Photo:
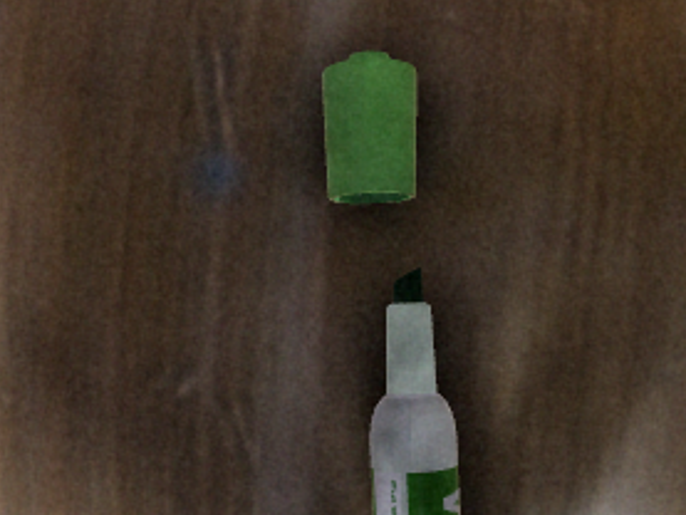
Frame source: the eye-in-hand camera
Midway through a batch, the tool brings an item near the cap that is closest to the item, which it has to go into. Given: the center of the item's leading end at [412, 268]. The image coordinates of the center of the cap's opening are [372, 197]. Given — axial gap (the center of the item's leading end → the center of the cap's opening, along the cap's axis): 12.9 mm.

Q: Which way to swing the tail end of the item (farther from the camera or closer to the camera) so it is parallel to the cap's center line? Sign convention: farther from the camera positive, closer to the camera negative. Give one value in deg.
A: 2
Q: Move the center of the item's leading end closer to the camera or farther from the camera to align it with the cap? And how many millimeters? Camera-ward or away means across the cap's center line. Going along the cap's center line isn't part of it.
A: Unclear from this view: probably between 7.0 mm closer and 7.0 mm farther. I'd look again from closer, or from another side.
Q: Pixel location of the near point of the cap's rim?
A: [371, 192]
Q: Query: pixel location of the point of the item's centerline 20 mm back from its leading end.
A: [415, 376]
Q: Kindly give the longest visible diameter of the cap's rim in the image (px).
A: 75
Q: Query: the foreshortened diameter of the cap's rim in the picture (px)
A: 10
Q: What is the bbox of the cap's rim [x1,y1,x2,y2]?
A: [334, 192, 409, 202]
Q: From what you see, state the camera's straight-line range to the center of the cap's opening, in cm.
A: 14.2 cm
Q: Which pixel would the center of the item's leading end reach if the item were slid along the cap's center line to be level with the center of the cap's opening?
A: [410, 198]
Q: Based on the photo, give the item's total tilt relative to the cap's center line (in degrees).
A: 2
